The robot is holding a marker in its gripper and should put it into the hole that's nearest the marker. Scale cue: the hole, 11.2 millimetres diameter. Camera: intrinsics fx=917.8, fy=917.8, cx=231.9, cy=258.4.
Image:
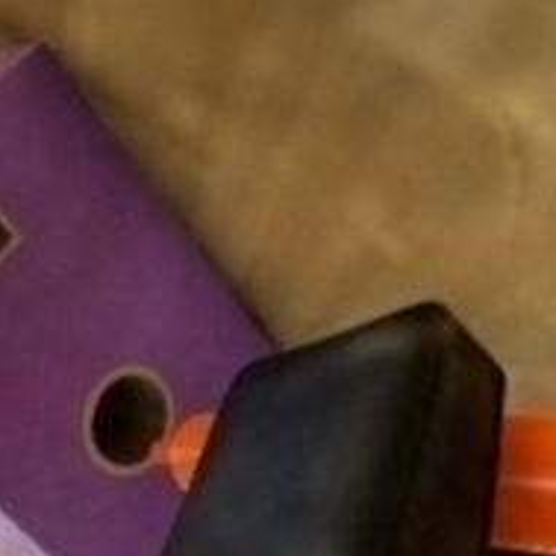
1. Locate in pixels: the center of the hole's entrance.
(130, 420)
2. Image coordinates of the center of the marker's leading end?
(156, 450)
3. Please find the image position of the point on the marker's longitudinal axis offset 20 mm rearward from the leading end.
(267, 458)
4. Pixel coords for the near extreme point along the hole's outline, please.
(93, 409)
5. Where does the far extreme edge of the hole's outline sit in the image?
(165, 430)
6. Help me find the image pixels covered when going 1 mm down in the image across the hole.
8.4
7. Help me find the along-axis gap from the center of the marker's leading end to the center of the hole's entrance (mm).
9.1
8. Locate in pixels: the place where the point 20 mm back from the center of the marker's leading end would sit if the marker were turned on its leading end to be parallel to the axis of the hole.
(279, 487)
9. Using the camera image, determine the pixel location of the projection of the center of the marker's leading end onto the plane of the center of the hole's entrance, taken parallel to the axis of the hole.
(111, 437)
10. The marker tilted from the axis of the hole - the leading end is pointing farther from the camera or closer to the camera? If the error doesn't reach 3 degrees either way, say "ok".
farther
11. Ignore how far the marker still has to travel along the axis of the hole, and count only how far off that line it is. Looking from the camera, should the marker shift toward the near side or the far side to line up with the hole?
Far side
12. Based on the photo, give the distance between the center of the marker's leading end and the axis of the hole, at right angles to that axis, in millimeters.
3.3
